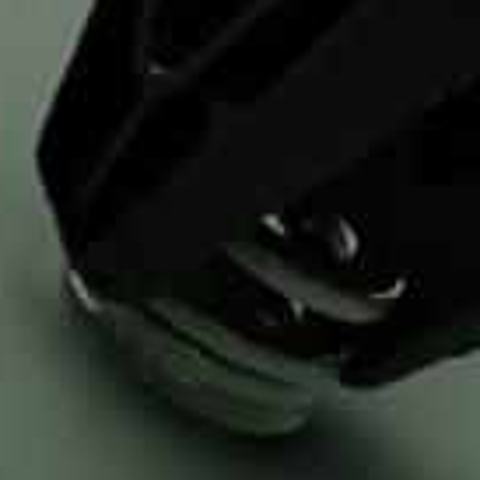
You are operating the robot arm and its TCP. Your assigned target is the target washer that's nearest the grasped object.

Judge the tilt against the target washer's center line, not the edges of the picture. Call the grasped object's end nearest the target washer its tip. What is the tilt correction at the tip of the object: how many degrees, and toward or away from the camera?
2.9° toward the camera

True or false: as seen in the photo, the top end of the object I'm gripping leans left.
False
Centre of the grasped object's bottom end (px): (271, 221)
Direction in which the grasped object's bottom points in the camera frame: [-0.56, 0.70, 0.44]
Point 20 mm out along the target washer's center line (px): (392, 26)
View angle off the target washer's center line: 70.7°
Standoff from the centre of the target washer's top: 4.7 mm
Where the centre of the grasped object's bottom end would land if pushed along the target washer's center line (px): (234, 277)
